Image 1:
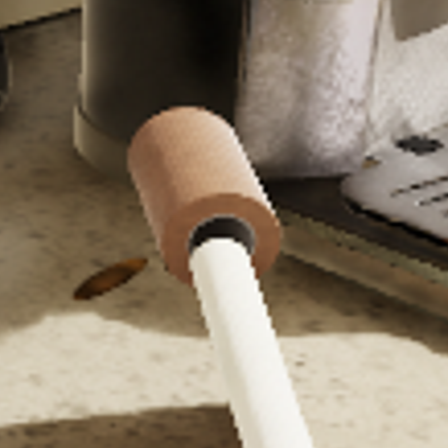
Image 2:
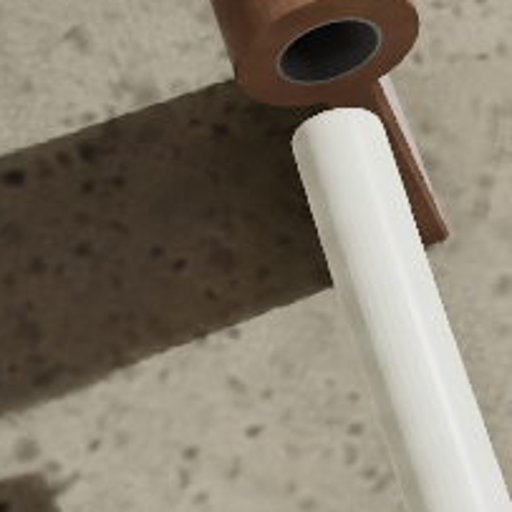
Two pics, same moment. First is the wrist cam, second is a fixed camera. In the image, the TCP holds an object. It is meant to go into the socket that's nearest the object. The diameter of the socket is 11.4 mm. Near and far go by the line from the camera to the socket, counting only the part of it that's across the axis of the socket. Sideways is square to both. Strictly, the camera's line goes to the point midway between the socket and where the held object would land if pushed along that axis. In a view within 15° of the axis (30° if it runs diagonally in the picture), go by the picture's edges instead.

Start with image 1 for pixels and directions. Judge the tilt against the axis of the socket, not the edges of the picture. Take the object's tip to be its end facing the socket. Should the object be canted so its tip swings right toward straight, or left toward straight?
Left
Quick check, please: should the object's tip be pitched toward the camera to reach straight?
No
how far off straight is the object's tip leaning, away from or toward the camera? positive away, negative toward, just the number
-5.2°
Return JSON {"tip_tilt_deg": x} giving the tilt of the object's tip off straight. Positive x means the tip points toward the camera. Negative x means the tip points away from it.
{"tip_tilt_deg": 5.2}
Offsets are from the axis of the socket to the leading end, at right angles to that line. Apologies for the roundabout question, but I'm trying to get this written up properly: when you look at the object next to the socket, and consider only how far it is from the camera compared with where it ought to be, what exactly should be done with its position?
Move it farther from the camera
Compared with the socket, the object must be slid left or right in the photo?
Right
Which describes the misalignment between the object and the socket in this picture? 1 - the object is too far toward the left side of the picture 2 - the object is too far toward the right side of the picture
1
